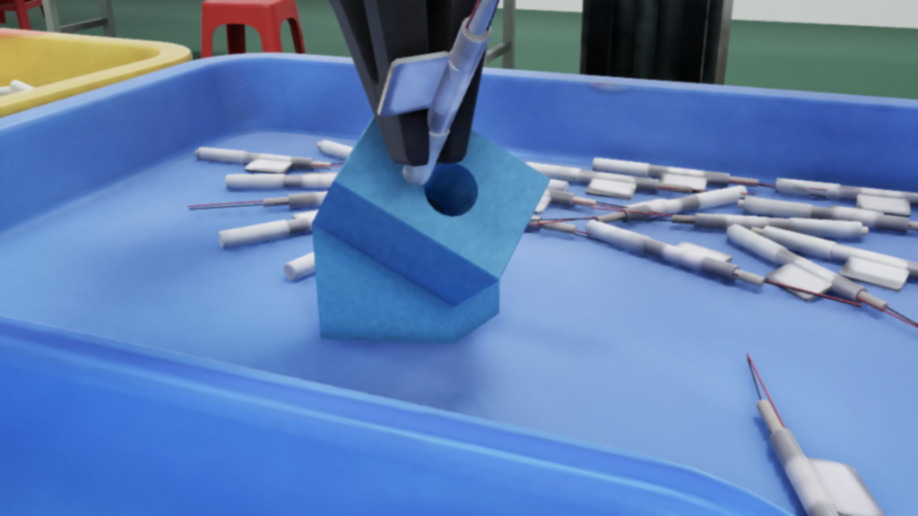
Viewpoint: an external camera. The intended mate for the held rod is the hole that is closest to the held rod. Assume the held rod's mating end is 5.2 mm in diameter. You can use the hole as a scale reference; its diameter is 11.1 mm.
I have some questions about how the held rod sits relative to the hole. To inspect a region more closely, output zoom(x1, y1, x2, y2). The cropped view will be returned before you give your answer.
zoom(290, 20, 540, 270)
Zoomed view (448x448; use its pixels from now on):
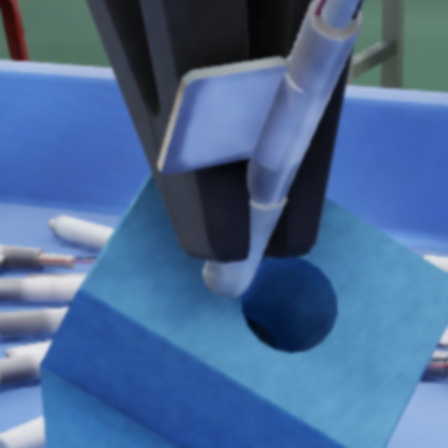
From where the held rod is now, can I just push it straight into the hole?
No. Swing the held rod's rear end 3° right and 8° down in the image, pivoting on its leading end. Shift the held rod 8.0 mm right. Then guide it straight in.
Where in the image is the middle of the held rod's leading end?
[226, 276]
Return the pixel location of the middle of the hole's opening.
[289, 304]
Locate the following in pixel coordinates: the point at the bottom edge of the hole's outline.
[289, 352]
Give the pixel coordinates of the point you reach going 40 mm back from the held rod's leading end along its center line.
[311, 72]
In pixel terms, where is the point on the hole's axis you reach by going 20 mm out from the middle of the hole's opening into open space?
[345, 245]
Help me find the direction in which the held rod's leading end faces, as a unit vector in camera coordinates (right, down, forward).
[-0.22, 0.35, 0.91]
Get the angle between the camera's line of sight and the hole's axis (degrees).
23°
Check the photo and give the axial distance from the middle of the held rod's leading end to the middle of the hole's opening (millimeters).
3.3 mm
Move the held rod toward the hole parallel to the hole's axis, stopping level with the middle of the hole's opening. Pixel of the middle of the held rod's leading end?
[219, 286]
